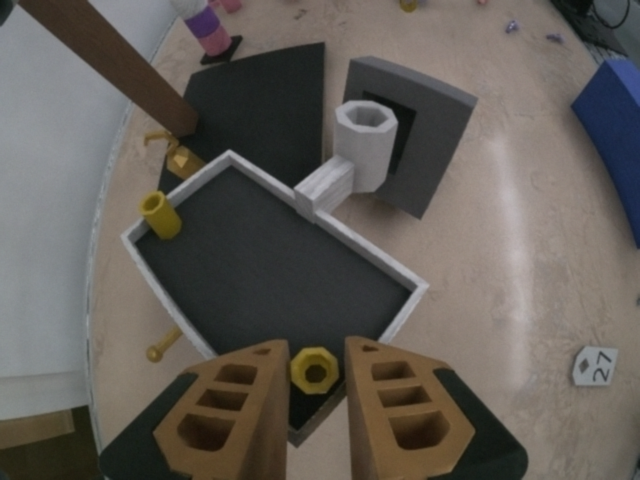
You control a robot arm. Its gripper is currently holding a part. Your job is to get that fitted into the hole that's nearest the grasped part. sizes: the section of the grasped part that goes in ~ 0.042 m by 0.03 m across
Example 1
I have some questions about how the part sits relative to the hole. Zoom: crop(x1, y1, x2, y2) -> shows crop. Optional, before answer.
crop(180, 20, 490, 330)
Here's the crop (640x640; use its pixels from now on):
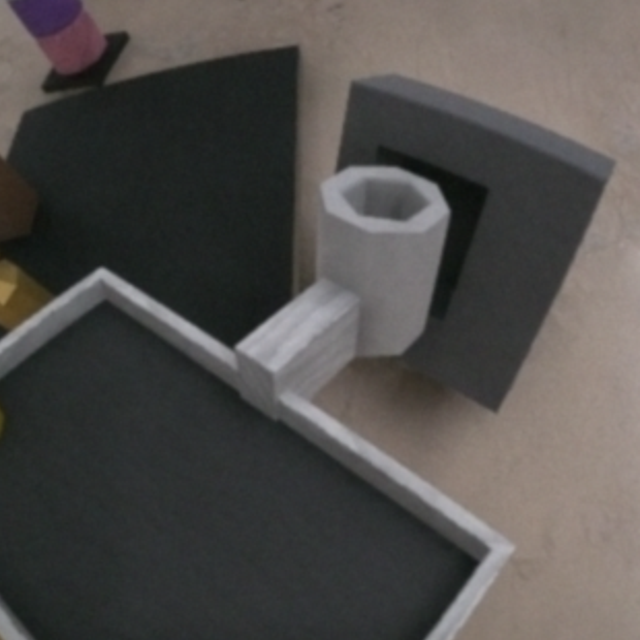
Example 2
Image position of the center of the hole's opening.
[413, 235]
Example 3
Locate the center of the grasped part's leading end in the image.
[406, 238]
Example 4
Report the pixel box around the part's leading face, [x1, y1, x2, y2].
[376, 164, 442, 305]
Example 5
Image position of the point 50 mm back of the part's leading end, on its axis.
[289, 332]
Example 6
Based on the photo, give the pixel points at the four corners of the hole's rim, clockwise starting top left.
[378, 144], [489, 188], [443, 321], [349, 275]
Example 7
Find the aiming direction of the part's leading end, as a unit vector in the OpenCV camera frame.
[0.65, -0.64, 0.40]
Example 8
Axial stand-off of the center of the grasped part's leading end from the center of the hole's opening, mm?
5 mm
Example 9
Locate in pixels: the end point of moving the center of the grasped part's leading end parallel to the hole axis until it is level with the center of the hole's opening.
[413, 233]
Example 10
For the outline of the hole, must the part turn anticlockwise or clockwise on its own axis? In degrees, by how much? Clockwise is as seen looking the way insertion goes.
Clockwise, 1°
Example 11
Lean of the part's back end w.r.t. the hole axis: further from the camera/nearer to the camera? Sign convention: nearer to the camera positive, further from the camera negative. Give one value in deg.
-12
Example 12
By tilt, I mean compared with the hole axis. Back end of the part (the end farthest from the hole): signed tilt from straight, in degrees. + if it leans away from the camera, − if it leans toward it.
12°
